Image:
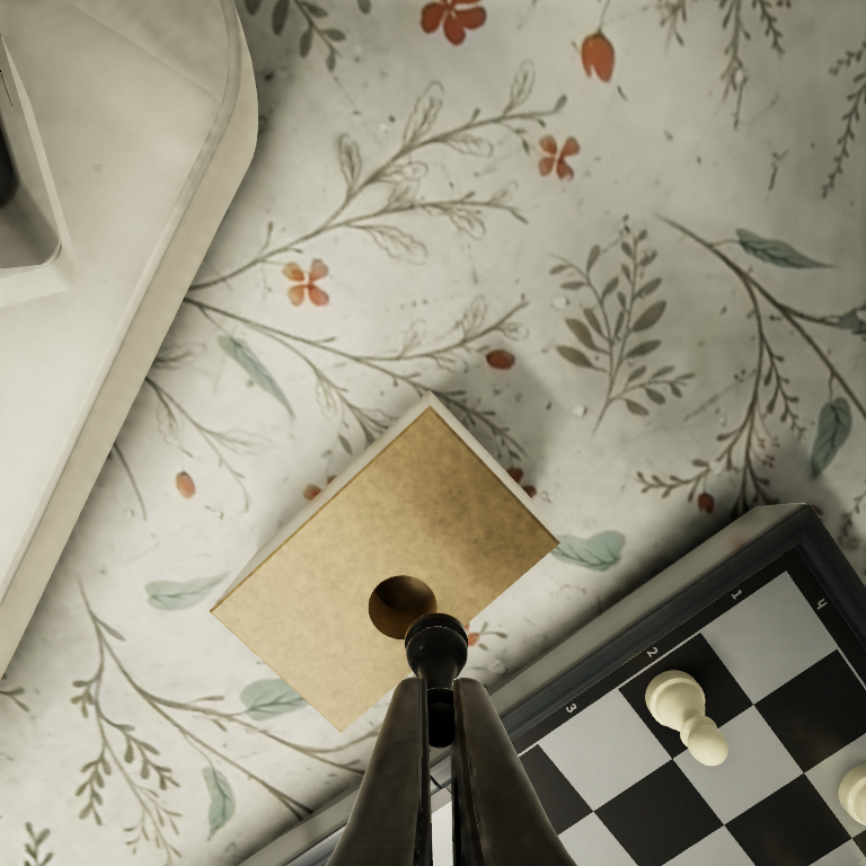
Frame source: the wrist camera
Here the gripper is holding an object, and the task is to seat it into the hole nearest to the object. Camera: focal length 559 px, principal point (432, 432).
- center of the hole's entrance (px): (402, 607)
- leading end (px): (436, 637)
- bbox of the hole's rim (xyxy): [368, 575, 437, 639]
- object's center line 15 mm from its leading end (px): (438, 697)
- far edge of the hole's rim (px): (401, 639)
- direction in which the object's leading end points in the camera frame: [-0.02, -0.33, 0.94]
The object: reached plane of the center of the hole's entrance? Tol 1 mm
no
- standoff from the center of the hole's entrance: 22.4 mm
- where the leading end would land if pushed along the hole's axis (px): (434, 587)
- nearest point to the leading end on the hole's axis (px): (397, 661)
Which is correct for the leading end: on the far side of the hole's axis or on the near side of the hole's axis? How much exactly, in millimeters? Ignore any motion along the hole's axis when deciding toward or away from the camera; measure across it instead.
5.4 mm to the near side
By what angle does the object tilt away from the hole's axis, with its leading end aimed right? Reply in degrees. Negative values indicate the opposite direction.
-1
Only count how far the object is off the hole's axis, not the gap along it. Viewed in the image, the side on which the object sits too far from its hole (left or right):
Right
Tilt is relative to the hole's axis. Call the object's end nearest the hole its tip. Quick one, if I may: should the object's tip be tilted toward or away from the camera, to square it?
Away
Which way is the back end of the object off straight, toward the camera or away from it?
Away from the camera, by 10°.
